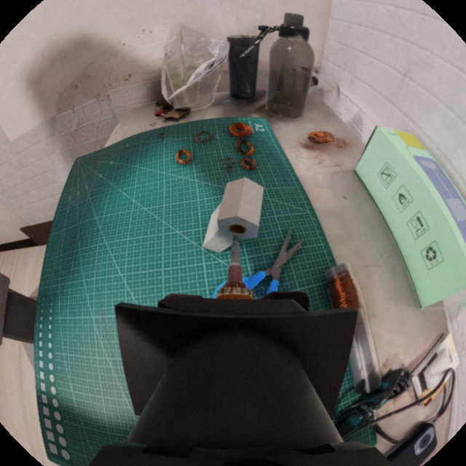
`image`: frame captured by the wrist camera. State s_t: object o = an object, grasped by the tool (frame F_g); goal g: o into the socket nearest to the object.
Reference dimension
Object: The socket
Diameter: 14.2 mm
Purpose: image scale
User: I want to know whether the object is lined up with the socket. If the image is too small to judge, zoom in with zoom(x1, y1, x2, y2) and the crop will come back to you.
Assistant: zoom(180, 200, 280, 300)
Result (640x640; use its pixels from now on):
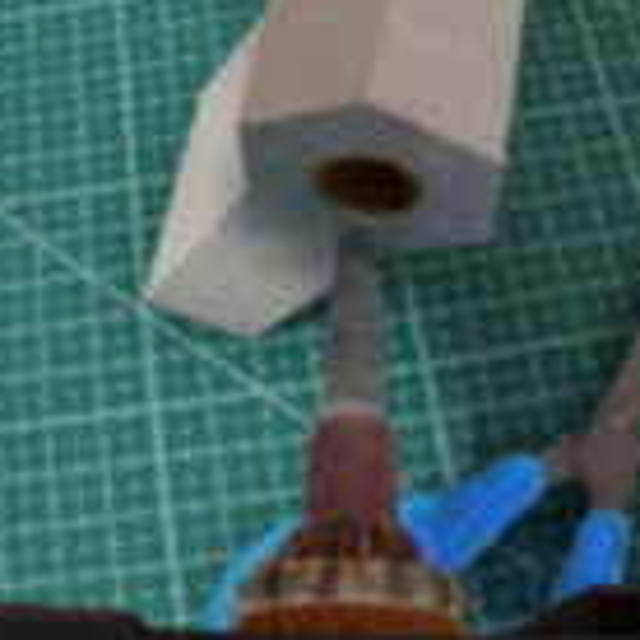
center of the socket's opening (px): (368,186)
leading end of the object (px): (356,233)
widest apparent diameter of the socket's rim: 94 px
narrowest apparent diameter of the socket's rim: 49 px
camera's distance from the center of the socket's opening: 19.7 cm
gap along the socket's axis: 5.1 mm
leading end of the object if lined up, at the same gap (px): (362,215)
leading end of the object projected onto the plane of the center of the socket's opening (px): (362,204)
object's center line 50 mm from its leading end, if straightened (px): (292,551)
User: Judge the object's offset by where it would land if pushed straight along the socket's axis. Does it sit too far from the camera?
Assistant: Yes.
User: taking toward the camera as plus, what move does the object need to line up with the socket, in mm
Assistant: +5.8 mm
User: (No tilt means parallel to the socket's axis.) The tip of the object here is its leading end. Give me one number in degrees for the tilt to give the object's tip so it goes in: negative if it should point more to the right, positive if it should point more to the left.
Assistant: -9°
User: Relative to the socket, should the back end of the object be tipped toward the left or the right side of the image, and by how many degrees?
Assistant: Toward the left side, 9 degrees
